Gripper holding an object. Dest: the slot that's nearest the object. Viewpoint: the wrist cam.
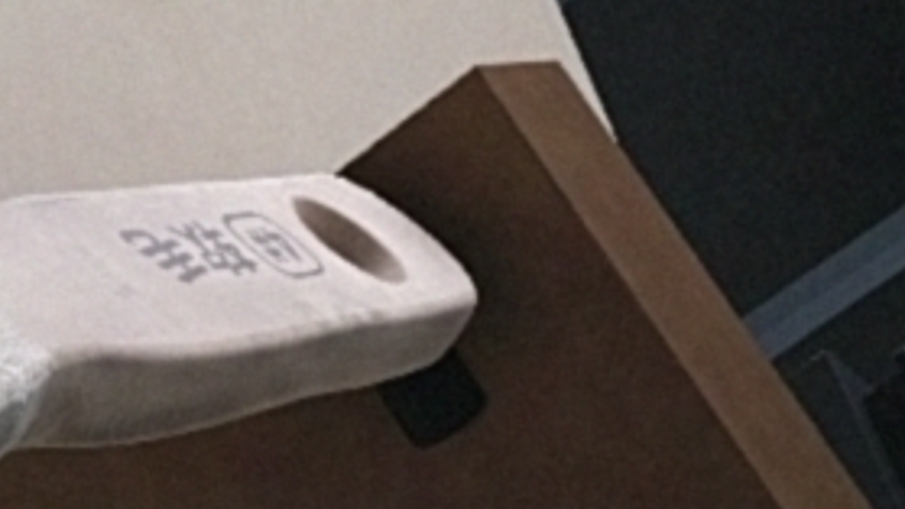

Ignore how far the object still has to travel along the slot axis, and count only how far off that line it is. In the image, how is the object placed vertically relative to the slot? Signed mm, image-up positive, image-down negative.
+8.2 mm
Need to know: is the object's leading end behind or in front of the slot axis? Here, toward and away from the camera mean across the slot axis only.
in front
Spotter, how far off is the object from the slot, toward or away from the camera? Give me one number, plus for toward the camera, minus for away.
+5.5 mm
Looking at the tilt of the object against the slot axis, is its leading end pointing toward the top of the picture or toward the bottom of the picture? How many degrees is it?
down, 1°
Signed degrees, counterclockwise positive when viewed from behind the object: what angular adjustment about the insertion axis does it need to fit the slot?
-17
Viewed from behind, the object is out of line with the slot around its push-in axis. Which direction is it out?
Counterclockwise
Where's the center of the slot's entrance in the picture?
(396, 340)
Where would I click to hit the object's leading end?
(402, 263)
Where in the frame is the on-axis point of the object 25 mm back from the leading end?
(317, 280)
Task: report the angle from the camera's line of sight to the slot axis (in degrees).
22°
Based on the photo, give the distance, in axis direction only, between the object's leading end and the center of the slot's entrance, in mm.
5.2 mm
